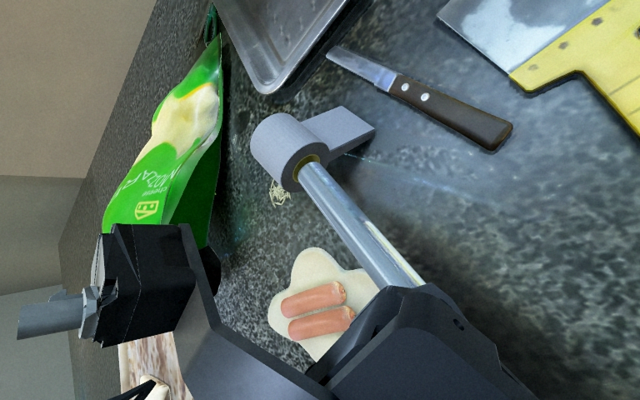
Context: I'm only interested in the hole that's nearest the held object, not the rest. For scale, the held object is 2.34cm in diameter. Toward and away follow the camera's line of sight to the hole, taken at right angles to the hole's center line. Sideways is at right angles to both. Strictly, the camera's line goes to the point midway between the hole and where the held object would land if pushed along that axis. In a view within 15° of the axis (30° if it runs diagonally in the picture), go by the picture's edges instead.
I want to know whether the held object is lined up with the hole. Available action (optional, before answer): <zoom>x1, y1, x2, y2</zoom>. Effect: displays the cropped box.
<zoom>260, 100, 400, 240</zoom>
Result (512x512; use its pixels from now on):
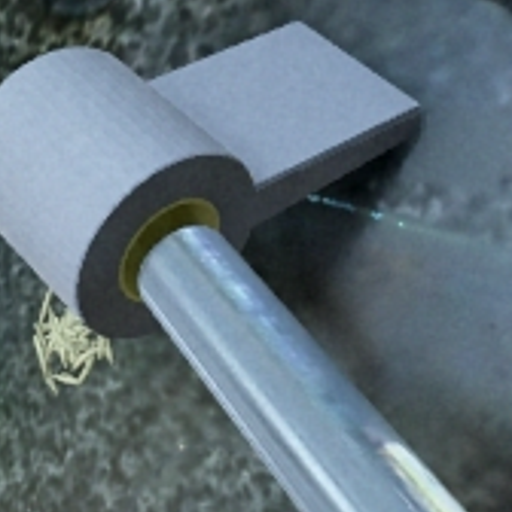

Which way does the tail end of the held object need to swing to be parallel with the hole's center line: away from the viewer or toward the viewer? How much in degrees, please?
Away, 9°

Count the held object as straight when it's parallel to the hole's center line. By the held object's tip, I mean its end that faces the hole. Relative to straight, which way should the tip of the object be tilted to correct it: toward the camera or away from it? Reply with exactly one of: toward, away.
toward

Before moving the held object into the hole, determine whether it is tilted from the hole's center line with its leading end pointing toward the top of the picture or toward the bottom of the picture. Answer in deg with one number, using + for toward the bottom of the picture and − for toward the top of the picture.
-5

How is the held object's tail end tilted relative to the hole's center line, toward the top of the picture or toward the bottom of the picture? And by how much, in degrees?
Down, 5°

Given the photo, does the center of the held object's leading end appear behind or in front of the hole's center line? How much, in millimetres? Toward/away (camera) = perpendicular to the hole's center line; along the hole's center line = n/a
In front, 12.2 mm

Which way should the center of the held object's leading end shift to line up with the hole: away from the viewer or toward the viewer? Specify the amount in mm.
Away, 12.2 mm
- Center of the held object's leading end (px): [182, 267]
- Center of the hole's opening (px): [170, 251]
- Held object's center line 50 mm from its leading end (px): [298, 410]
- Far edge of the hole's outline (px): [193, 273]
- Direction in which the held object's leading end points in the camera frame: [-0.49, -0.63, 0.61]
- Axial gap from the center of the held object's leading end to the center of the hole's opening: 14.1 mm
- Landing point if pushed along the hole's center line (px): [147, 233]
